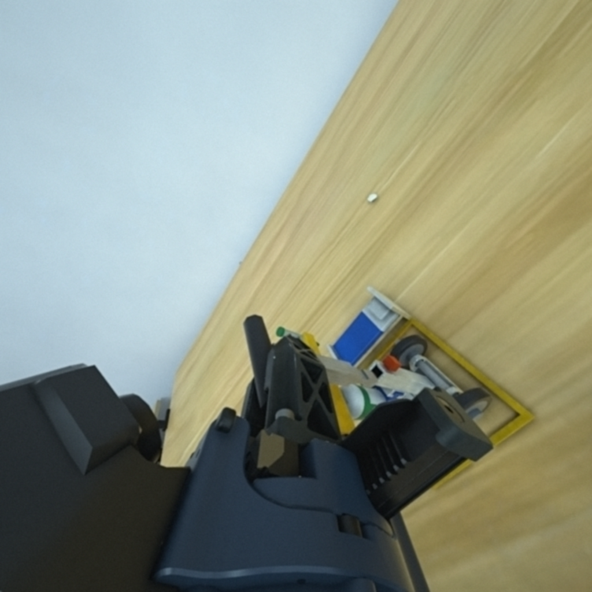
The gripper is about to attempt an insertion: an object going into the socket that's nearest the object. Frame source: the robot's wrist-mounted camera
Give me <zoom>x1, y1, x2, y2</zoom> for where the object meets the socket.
<zoom>320, 320, 420, 420</zoom>
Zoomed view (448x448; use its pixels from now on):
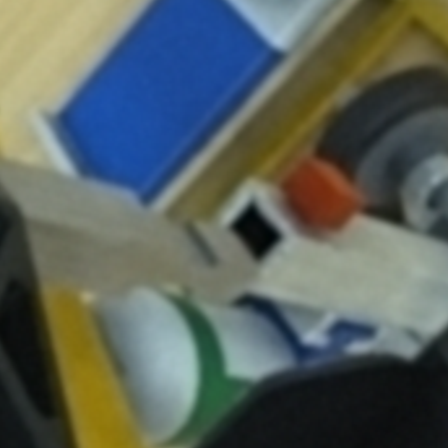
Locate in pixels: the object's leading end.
(241, 269)
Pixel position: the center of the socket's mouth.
(247, 233)
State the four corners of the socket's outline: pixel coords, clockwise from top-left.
(248, 194), (281, 236), (246, 273), (214, 231)
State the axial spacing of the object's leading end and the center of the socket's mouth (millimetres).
13.1
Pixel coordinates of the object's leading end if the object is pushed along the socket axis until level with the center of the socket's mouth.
(283, 279)
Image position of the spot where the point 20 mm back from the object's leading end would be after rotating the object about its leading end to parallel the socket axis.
(170, 251)
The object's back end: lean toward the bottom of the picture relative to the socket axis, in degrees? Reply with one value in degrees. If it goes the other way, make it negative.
1.0
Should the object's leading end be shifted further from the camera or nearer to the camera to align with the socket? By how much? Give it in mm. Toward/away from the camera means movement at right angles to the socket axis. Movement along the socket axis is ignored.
8.7 mm further
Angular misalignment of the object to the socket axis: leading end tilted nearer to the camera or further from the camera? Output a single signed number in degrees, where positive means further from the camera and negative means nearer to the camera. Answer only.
-0.2
